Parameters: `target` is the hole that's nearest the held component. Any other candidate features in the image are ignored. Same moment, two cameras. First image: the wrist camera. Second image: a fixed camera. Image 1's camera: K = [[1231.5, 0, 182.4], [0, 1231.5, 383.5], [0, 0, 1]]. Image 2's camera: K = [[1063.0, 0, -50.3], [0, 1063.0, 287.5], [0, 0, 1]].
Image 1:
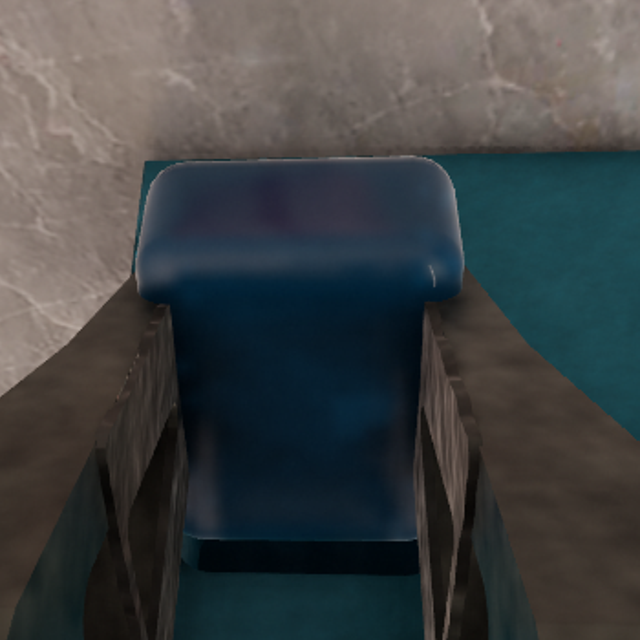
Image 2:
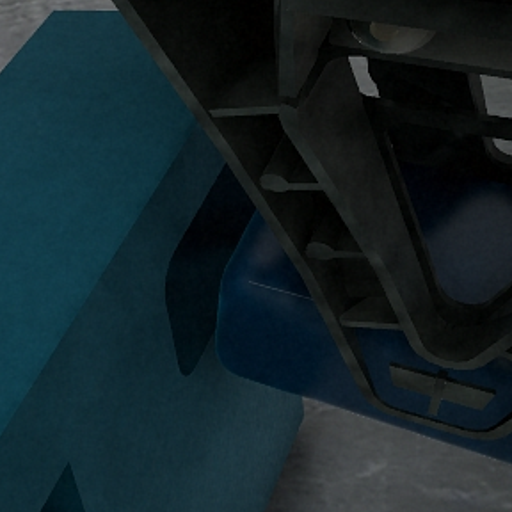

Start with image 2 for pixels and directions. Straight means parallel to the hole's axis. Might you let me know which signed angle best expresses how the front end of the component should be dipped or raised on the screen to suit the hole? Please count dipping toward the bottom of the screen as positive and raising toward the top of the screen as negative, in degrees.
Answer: +8°
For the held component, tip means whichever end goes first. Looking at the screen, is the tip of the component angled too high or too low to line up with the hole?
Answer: Too high
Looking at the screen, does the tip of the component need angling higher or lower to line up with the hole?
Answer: Lower
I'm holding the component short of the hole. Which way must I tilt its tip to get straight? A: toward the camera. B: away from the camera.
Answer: B
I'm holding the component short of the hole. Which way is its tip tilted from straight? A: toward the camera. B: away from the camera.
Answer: A
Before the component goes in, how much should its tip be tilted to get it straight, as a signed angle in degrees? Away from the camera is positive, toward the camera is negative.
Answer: +8°
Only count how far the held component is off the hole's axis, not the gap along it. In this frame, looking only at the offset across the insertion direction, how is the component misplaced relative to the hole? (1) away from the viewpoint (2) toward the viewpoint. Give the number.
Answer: 2
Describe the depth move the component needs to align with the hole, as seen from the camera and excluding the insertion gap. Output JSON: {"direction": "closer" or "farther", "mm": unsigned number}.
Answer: {"direction": "farther", "mm": 1}
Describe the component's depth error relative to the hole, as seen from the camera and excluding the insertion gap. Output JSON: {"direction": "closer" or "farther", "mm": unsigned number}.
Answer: {"direction": "closer", "mm": 1}
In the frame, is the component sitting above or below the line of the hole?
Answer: Above
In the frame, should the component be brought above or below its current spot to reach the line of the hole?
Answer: Below
